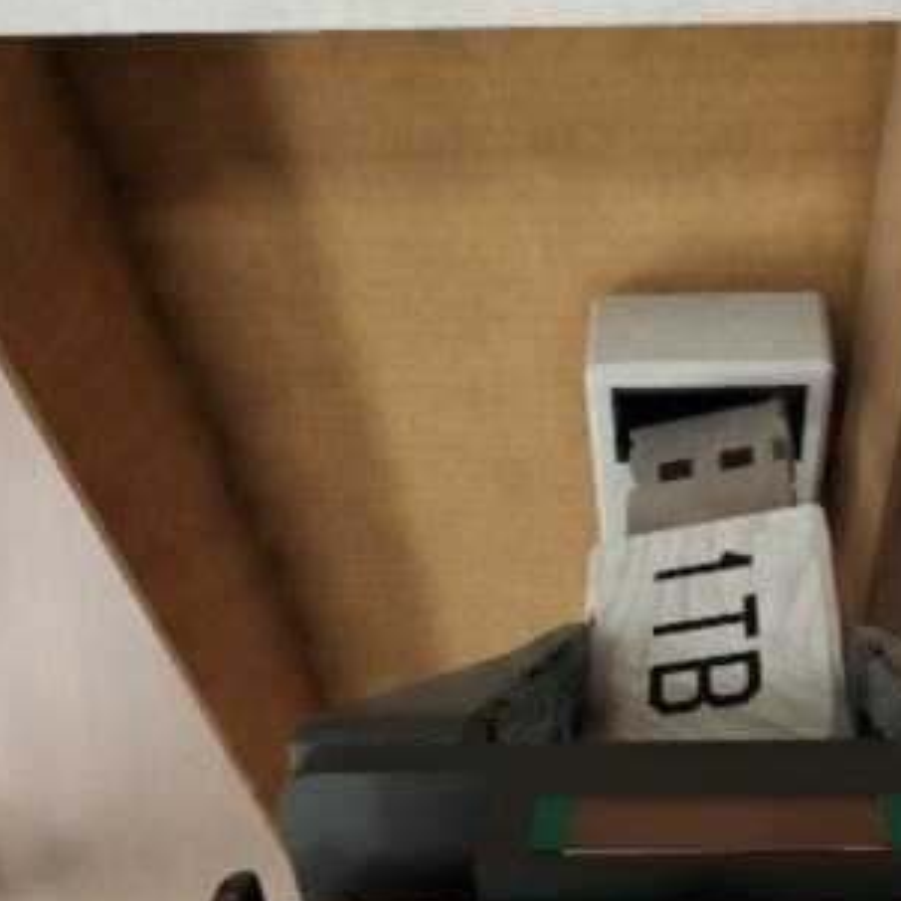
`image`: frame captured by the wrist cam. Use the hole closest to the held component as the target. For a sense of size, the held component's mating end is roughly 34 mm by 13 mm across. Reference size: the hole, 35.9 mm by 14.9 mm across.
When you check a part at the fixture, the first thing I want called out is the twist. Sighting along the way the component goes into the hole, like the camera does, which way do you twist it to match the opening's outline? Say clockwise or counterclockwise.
clockwise
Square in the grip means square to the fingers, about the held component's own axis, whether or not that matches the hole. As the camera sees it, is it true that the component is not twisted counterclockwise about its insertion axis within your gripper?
No
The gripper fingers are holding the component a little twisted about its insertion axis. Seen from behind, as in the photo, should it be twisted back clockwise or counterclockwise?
Clockwise
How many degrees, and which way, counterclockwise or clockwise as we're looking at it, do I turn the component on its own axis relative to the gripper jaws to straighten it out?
12 degrees clockwise
